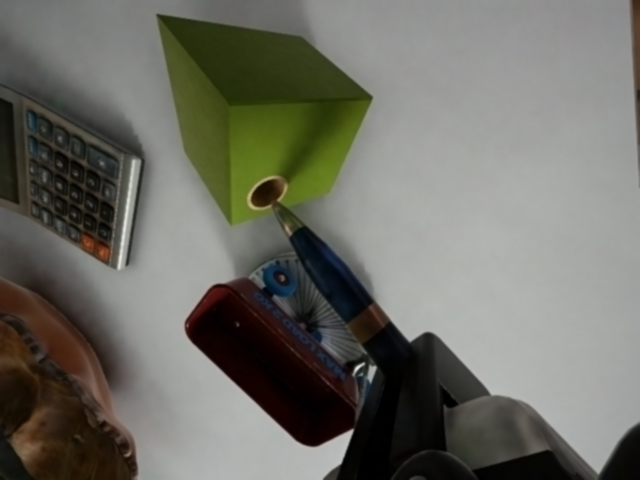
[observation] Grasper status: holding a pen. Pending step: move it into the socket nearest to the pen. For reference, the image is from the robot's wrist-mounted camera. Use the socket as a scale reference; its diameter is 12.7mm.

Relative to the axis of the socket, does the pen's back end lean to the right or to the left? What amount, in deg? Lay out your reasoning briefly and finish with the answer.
Leading end at (273, 202)
50 mm back along its center line: (372, 328)
If it were straight, that would be at (368, 331)
The difference has a component of 4.6 px to the right
At about 3.69 px/mm, that's 4.6 / 3.69 = 1.2 mm
Its back end leans asin(1.2 / 50) = 1° that way, so its leading end points to the left
Answer: 1° right
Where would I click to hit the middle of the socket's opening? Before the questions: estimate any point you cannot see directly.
(268, 193)
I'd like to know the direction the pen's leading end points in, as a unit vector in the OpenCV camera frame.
[-0.60, -0.73, 0.32]
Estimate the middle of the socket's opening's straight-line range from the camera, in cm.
8.0 cm
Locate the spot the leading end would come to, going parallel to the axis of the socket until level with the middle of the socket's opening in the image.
(269, 196)
